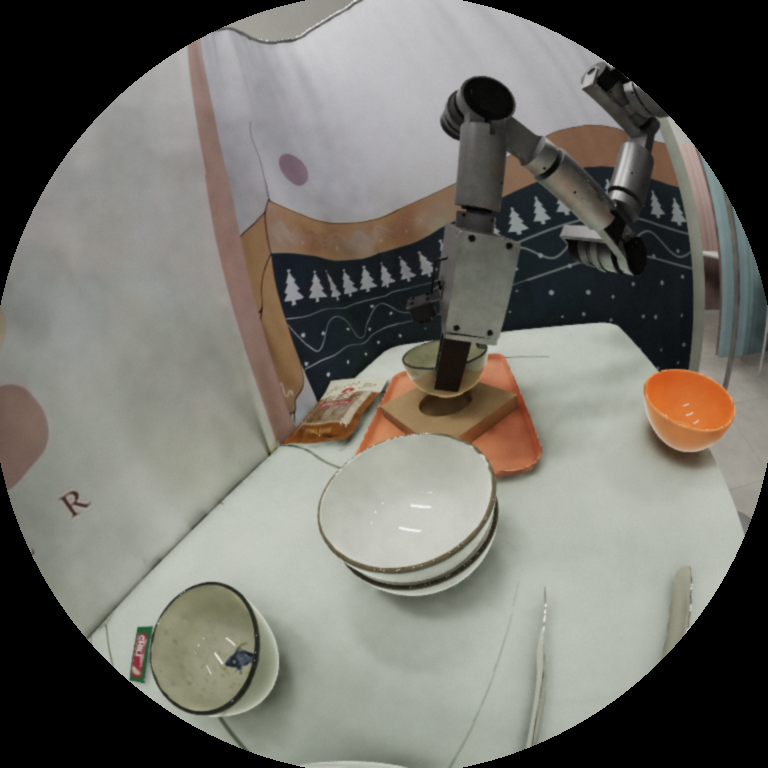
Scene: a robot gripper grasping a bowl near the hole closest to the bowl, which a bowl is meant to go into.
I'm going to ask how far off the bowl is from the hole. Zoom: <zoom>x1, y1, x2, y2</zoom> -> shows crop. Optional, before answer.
<zoom>380, 330, 510, 460</zoom>
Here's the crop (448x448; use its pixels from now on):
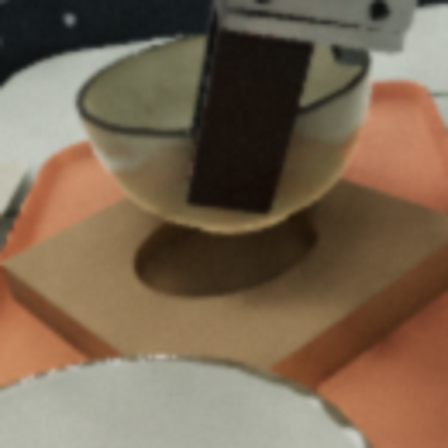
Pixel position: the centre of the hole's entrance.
(225, 243)
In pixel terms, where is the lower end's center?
(242, 205)
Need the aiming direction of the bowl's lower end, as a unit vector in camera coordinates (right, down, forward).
[0.24, 0.89, 0.39]
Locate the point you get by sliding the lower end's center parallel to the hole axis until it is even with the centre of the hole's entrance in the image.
(246, 221)
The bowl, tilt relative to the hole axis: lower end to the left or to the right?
left
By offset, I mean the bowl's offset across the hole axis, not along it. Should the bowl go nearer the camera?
Yes
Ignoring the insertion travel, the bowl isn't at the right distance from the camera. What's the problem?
It's too far from the camera.
